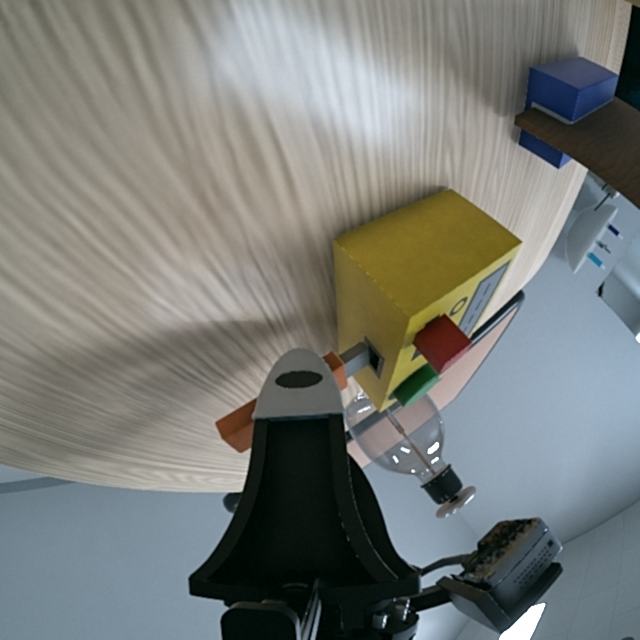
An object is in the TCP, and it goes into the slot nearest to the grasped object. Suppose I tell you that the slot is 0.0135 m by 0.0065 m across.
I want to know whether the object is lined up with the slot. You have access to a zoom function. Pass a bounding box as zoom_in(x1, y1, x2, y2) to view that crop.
zoom_in(310, 300, 410, 400)
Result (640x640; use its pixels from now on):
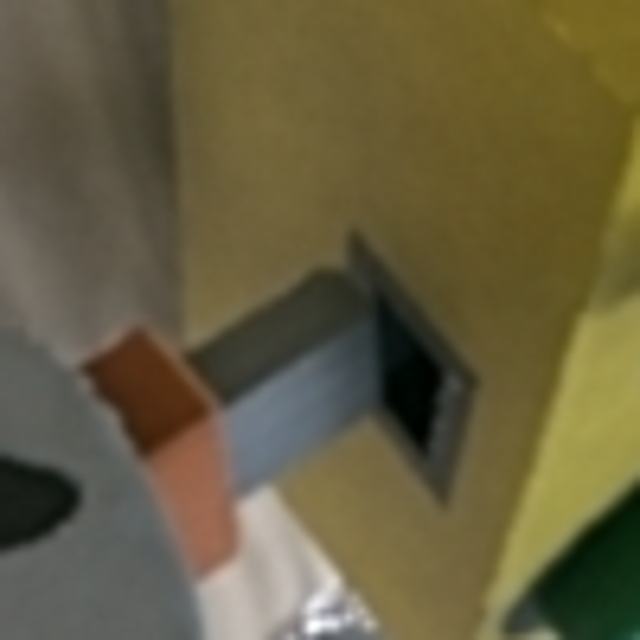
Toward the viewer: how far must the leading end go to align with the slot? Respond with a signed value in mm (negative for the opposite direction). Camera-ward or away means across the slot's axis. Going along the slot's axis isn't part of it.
-8.2
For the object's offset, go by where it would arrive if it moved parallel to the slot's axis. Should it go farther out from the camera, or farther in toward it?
Farther out from the camera, 8.2 mm.
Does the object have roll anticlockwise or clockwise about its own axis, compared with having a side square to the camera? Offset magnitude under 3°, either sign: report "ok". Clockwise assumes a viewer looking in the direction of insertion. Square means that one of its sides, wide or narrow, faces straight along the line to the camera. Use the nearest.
Anticlockwise
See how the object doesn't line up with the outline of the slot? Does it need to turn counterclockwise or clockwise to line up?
clockwise
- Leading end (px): (363, 330)
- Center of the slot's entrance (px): (401, 375)
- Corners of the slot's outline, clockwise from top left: (377, 291), (441, 370), (424, 454), (366, 380)
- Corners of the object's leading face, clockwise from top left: (335, 252), (385, 303), (390, 404), (343, 355)
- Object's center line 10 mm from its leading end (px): (248, 406)
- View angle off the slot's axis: 72°
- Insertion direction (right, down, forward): [0.85, -0.48, 0.23]
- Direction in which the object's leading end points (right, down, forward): [0.83, -0.49, 0.26]
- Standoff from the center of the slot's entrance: 3.3 mm
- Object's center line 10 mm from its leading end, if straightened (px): (245, 404)
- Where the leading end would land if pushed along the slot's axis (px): (401, 306)
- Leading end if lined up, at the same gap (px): (366, 398)
